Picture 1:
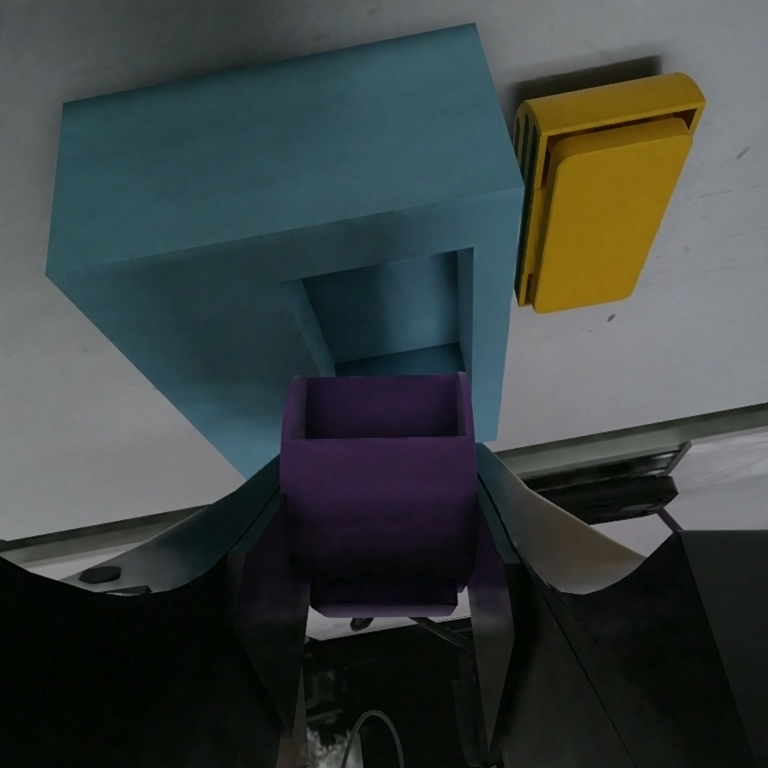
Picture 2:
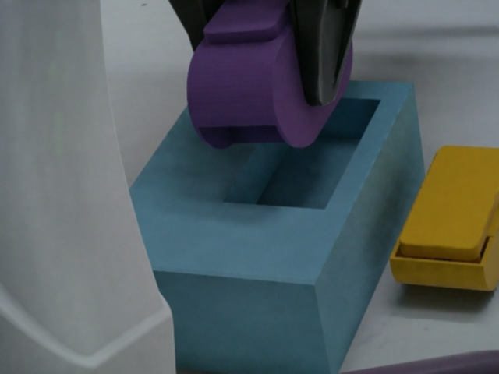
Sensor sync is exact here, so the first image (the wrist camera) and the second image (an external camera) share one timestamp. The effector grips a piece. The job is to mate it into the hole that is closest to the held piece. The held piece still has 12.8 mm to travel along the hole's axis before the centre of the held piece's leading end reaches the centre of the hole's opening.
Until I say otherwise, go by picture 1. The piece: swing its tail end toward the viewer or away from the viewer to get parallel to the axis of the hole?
toward
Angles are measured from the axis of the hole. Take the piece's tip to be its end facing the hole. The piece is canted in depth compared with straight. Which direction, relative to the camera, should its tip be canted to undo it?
Away from the camera
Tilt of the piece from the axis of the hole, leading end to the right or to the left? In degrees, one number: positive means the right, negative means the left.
8
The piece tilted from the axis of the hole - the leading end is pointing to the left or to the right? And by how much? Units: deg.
right, 8 degrees
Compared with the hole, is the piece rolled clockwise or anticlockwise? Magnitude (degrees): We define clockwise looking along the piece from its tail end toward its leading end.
clockwise, 4 degrees
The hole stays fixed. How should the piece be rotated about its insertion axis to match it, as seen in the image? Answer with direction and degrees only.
counterclockwise 4 degrees
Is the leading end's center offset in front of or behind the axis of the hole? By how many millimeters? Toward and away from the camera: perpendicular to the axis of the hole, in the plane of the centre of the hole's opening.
in front, 1 mm
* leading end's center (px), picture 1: (383, 404)
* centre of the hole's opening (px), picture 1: (393, 351)
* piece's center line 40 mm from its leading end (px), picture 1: (385, 596)
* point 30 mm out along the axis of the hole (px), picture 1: (414, 477)
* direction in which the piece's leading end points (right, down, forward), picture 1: [-0.01, -0.92, 0.40]
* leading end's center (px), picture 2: (288, 116)
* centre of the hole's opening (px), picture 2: (304, 149)
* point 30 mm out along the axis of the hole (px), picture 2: (291, 74)
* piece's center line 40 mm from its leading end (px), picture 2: (253, 16)
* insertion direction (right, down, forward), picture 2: [0.17, 0.82, 0.55]
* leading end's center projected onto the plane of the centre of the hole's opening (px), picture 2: (294, 147)
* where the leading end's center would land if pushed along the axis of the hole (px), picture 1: (376, 353)
